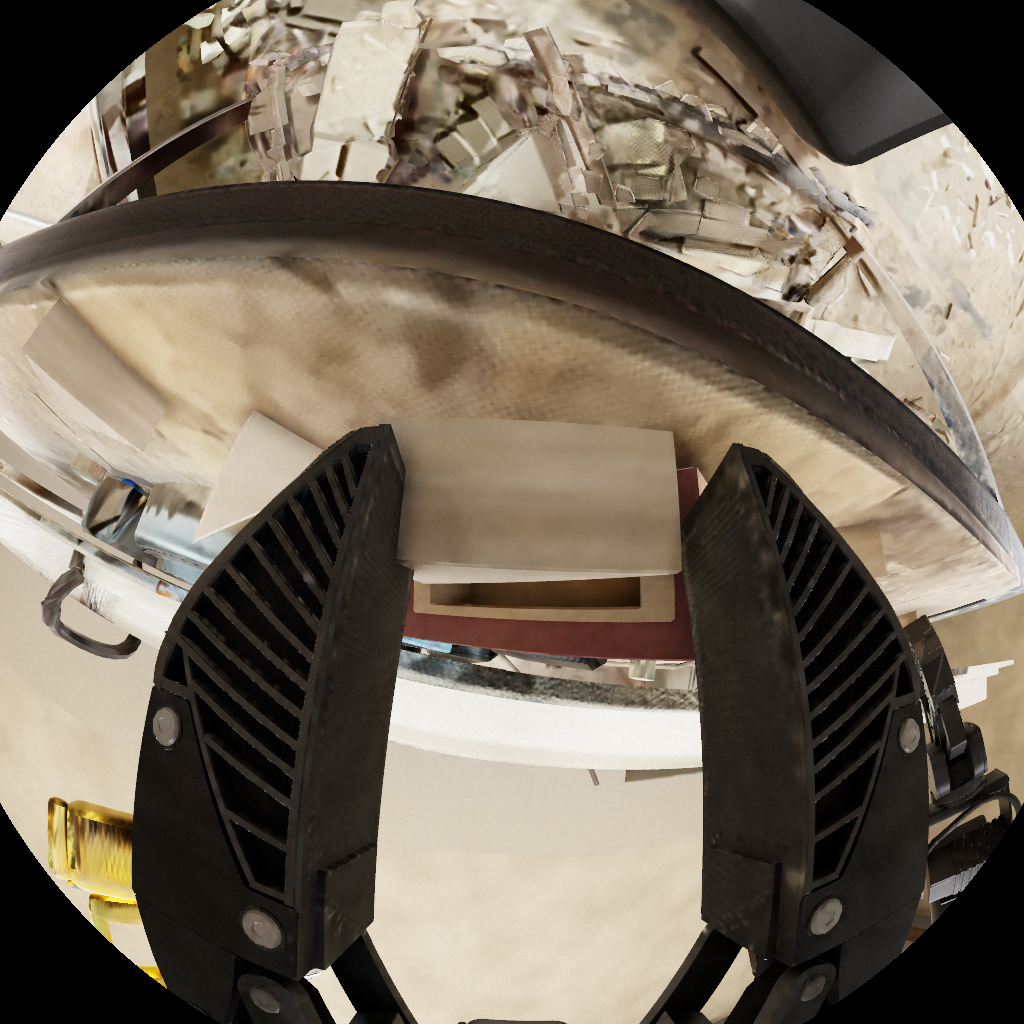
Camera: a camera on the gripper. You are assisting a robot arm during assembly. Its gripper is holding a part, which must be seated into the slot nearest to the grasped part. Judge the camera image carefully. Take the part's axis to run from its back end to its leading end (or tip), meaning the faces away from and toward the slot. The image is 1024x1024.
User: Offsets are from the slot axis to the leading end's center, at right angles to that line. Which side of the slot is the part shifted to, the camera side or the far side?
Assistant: The camera side, 18.3 mm.
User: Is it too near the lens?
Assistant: Yes
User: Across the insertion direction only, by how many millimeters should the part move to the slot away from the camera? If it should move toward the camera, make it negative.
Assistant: +18.3 mm
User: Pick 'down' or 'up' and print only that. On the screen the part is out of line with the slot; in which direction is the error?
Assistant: up
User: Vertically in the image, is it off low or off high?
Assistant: High
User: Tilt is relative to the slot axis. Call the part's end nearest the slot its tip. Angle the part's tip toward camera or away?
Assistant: away
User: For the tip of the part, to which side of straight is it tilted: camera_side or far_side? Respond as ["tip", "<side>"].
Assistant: ["tip", "camera_side"]
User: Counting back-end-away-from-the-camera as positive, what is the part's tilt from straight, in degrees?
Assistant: 9.5 degrees
